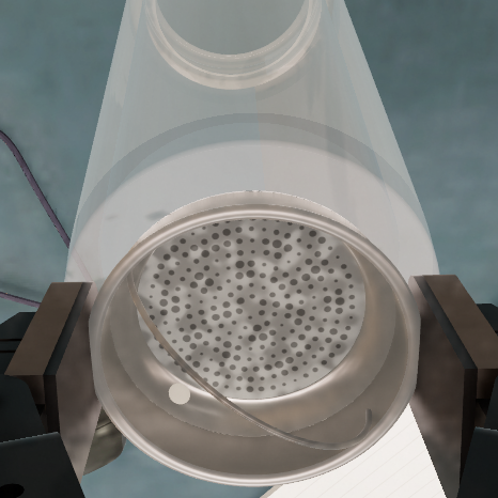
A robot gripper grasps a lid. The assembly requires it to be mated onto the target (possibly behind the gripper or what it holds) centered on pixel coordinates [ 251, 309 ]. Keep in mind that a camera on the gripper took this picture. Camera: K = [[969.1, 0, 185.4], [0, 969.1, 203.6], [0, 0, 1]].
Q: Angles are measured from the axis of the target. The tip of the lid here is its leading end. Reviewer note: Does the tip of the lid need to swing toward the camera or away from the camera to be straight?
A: The tip needs to swing 4° toward the camera.

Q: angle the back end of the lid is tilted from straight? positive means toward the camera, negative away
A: +4°

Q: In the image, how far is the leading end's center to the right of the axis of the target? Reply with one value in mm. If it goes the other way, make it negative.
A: 0.0

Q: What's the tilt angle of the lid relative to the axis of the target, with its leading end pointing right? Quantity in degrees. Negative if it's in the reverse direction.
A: 0

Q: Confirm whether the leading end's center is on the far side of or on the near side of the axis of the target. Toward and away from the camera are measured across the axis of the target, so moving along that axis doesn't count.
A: Near side

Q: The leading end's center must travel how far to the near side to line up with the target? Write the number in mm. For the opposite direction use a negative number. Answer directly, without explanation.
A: -5.8
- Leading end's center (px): [250, 305]
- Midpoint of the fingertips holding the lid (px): [253, 344]
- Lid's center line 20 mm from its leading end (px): [254, 376]
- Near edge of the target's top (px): [240, 140]
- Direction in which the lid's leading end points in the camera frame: [0.03, -0.44, 0.90]
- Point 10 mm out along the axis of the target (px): [253, 345]
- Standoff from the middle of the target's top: 6.7 mm
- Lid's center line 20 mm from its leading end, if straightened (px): [255, 384]
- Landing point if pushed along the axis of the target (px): [249, 282]
